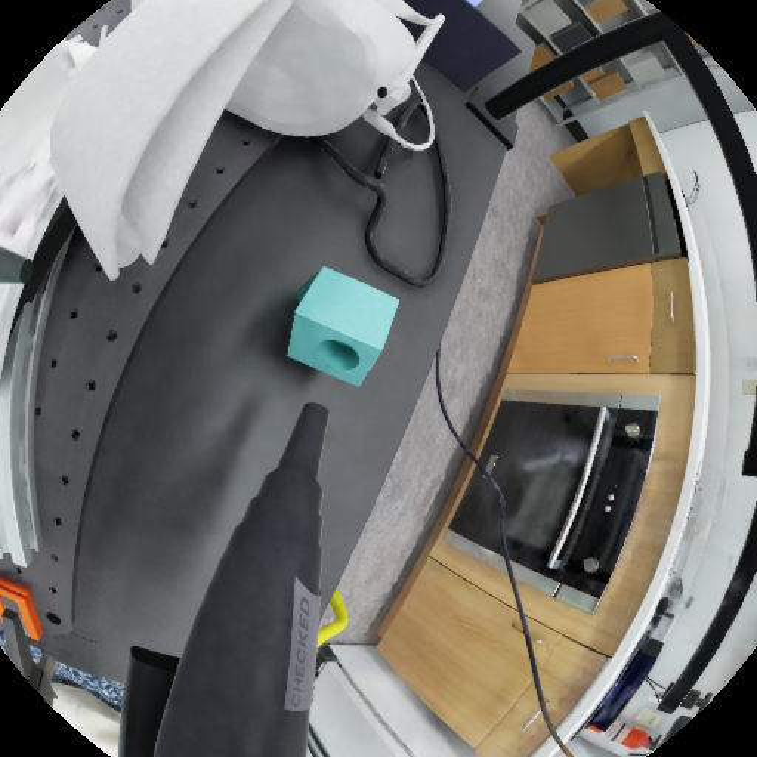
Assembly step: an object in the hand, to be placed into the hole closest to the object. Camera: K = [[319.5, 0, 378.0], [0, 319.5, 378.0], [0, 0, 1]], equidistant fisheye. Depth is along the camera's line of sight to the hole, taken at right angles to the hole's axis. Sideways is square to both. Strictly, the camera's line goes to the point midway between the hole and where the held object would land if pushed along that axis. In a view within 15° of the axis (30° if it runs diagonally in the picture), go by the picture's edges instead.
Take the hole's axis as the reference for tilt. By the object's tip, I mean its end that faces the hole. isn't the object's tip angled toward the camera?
no
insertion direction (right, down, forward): [0.26, -0.79, 0.55]
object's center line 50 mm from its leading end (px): [278, 547]
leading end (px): [316, 410]
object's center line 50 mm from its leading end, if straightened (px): [264, 543]
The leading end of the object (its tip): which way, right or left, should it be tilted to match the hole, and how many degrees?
Right, 5°
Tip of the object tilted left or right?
Left
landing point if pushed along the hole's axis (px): [336, 361]
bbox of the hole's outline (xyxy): [317, 339, 359, 369]
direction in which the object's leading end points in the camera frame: [0.14, -0.77, 0.62]
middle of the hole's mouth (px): [338, 355]
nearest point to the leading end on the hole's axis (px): [316, 405]
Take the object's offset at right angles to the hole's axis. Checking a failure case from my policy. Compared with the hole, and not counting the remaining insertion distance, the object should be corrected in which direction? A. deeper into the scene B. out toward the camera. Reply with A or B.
B
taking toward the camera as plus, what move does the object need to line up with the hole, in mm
+4.1 mm
